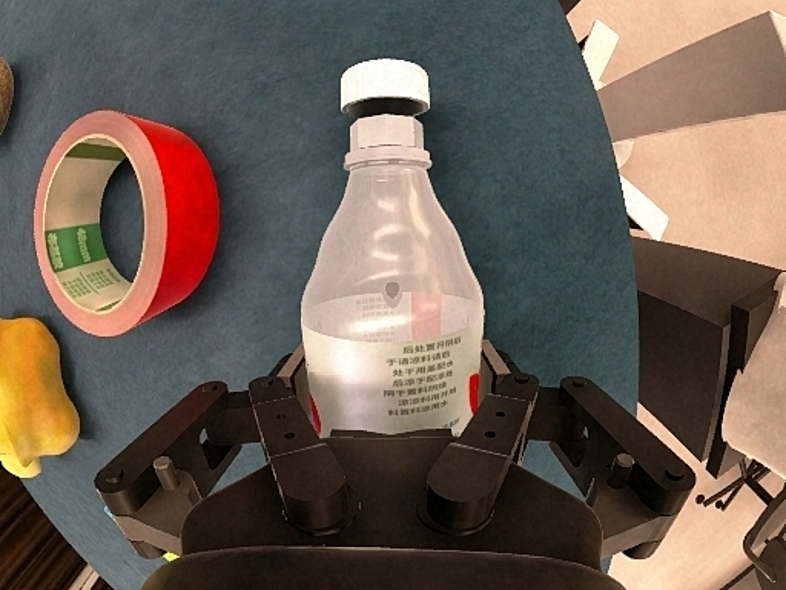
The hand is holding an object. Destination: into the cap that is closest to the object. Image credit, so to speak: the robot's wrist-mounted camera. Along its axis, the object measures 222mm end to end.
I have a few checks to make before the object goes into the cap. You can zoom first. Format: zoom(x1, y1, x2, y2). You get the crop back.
zoom(210, 20, 480, 290)
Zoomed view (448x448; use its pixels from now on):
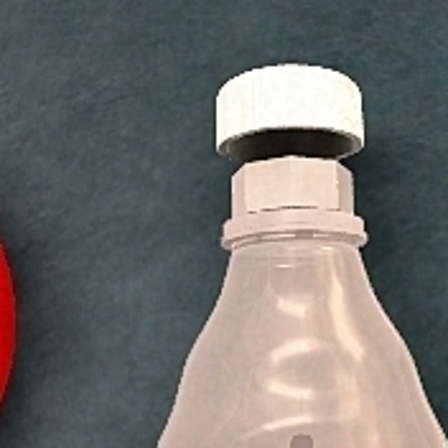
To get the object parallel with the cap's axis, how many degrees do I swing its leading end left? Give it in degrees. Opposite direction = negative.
0
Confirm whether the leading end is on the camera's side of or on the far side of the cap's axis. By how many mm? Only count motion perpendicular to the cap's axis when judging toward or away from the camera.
Far side, 2.9 mm
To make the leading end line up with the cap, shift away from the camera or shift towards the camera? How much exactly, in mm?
Towards, 2.9 mm
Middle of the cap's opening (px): (290, 147)
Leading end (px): (291, 173)
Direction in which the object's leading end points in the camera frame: [-0.03, -0.98, -0.21]
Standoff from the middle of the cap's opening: 5.5 mm
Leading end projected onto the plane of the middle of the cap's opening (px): (290, 150)
